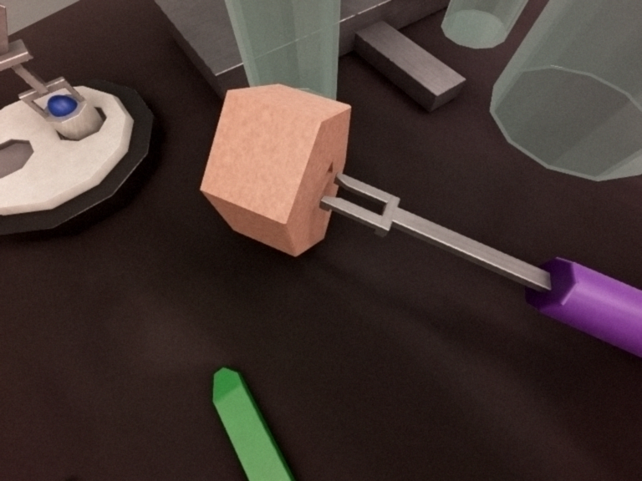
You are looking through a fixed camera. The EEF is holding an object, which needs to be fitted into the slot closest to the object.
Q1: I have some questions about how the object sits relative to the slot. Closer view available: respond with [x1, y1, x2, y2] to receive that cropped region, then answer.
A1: [280, 100, 500, 320]
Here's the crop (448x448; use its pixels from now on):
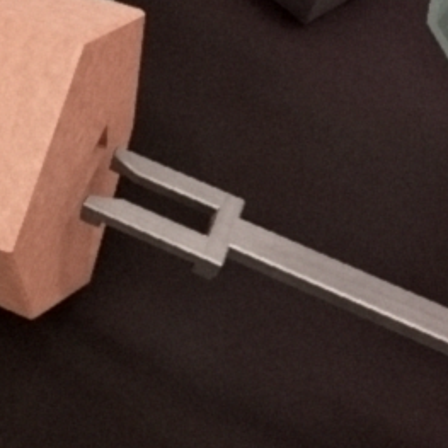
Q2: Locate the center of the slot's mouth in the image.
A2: [86, 174]
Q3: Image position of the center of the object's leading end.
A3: [98, 181]
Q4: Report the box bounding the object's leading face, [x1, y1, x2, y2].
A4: [78, 144, 117, 220]
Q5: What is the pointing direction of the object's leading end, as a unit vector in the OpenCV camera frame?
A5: [-0.90, -0.42, 0.10]
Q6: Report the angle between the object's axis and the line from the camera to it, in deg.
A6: 81
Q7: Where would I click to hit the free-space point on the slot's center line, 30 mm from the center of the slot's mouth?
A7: [272, 243]
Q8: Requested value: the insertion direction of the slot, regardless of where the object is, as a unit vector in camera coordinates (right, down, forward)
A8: [-0.91, -0.38, 0.17]
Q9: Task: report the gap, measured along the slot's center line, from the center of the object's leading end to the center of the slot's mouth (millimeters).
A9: 2.3
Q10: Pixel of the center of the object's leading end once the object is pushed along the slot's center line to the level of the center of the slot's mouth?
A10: [85, 176]
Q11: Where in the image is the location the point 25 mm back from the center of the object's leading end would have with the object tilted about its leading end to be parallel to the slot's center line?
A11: [253, 239]
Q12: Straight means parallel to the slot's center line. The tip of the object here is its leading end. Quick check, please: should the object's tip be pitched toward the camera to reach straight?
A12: No
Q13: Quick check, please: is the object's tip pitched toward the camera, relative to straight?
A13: Yes
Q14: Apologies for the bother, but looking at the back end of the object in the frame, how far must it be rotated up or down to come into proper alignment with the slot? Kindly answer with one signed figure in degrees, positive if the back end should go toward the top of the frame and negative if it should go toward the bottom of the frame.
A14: +3°
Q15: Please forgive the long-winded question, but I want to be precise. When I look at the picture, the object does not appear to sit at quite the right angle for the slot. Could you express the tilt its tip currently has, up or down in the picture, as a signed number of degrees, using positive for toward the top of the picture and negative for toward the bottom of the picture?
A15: +3°
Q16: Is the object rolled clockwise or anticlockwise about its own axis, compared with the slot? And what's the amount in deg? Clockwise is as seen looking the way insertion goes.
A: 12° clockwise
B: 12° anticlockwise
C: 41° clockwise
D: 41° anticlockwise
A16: A
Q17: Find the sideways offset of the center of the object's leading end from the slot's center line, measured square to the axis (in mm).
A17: 0.7
